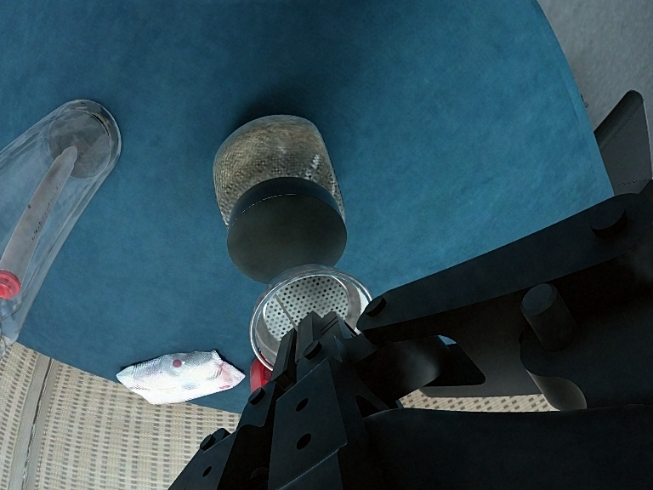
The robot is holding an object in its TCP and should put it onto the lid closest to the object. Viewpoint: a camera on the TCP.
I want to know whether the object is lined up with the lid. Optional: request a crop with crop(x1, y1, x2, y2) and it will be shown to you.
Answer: crop(130, 110, 430, 410)
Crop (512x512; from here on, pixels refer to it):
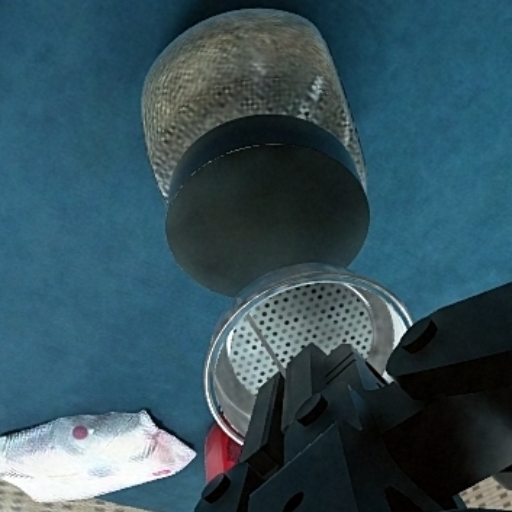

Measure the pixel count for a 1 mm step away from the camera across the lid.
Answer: 2.5

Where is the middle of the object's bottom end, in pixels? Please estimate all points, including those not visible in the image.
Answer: (302, 346)

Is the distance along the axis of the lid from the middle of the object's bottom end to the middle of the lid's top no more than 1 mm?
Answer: No

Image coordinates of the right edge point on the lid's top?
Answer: (370, 217)

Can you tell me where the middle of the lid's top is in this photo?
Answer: (269, 231)

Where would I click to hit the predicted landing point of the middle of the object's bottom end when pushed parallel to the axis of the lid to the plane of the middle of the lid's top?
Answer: (282, 225)

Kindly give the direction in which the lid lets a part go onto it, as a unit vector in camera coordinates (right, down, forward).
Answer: [-0.17, -0.65, 0.74]

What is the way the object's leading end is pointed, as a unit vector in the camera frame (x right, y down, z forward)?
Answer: [-0.28, -0.31, 0.91]

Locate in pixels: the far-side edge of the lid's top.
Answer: (280, 300)

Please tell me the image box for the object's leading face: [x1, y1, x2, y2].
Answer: [214, 264, 386, 417]

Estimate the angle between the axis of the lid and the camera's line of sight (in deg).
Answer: 41°

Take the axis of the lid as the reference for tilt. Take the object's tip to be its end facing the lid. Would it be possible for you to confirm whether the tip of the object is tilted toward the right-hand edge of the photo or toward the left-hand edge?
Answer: It is tilted toward the left-hand edge.

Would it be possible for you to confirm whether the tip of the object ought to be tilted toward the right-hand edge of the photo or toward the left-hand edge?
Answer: It ought to be tilted toward the right-hand edge.

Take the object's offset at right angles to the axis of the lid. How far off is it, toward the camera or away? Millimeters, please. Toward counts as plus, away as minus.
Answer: +2 mm

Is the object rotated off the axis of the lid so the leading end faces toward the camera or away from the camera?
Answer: Away

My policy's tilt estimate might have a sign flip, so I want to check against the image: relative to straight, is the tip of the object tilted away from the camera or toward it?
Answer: The tip is tilted away from the camera.
